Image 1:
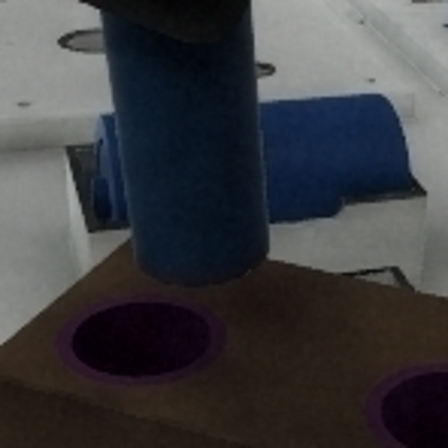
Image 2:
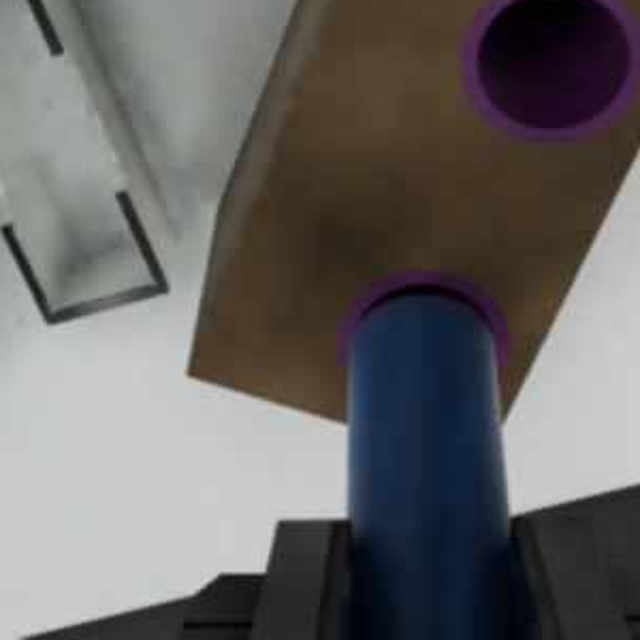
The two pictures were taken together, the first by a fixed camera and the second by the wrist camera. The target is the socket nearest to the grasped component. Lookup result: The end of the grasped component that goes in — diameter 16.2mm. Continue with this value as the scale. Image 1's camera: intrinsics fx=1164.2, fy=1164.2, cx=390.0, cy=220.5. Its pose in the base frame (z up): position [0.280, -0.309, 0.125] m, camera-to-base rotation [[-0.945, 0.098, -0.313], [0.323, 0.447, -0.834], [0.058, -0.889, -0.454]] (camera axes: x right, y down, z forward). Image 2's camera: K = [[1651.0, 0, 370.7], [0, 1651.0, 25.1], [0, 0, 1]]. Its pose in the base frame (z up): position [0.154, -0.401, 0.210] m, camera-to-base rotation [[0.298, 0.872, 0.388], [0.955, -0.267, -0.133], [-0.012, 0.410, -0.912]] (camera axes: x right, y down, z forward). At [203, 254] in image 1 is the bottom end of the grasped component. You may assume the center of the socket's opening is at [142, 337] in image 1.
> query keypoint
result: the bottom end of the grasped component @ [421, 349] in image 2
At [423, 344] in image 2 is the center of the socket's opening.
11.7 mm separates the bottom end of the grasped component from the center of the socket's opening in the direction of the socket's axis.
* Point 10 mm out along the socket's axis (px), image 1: [139, 266]
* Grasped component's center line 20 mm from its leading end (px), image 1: [187, 96]
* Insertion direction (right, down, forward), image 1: [-0.06, 0.89, 0.45]
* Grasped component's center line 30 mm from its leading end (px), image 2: [430, 554]
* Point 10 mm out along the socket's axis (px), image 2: [425, 395]
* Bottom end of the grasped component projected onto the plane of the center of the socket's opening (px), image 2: [420, 290]
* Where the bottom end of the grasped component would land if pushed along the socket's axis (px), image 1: [204, 337]
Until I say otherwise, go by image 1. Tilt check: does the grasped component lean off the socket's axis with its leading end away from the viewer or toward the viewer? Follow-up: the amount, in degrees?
0°
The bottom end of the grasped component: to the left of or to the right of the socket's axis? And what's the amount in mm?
Right, 7.5 mm
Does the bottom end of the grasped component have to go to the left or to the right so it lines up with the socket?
Left
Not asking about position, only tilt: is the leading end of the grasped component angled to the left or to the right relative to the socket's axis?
Right
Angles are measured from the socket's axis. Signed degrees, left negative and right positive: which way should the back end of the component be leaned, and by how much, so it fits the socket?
+4°
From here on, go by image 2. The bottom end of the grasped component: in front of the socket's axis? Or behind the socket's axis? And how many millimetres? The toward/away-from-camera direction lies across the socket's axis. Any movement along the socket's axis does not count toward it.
In front, 7.5 mm
